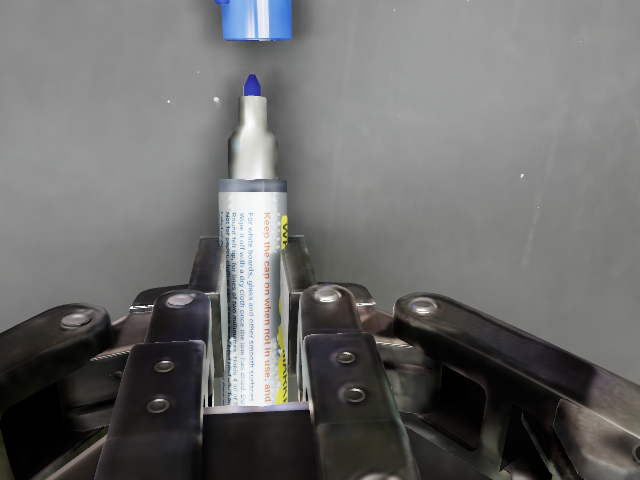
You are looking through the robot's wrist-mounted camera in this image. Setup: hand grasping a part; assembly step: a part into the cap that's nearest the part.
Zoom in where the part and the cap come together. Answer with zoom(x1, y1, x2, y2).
zoom(130, 0, 330, 200)
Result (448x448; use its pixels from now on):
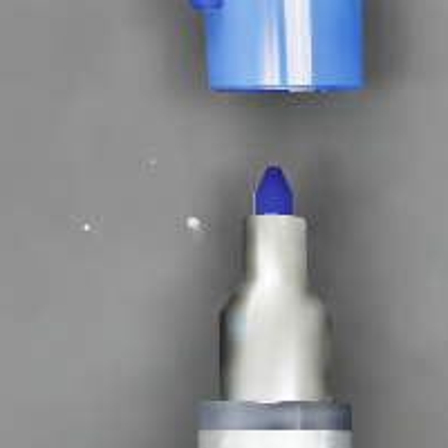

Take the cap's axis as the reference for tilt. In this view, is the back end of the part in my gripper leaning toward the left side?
Yes

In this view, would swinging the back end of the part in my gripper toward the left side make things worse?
Yes

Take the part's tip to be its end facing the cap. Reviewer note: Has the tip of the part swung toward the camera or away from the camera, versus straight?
The tip has swung 14.0° away from the camera.

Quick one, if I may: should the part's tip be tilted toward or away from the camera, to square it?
Toward

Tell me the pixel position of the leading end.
[273, 164]

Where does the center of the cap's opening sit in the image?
[286, 89]

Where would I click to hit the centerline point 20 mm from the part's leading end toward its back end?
[275, 339]

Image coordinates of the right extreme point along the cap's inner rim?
[343, 89]

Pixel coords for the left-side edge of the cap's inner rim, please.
[228, 90]

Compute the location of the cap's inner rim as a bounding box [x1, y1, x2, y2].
[229, 88, 342, 90]

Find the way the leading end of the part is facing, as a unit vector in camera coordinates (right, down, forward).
[0.00, -1.00, -0.07]

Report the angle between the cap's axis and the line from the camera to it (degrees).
89.0

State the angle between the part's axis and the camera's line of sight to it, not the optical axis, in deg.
78.0

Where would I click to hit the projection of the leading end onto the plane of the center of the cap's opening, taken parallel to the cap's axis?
[270, 89]
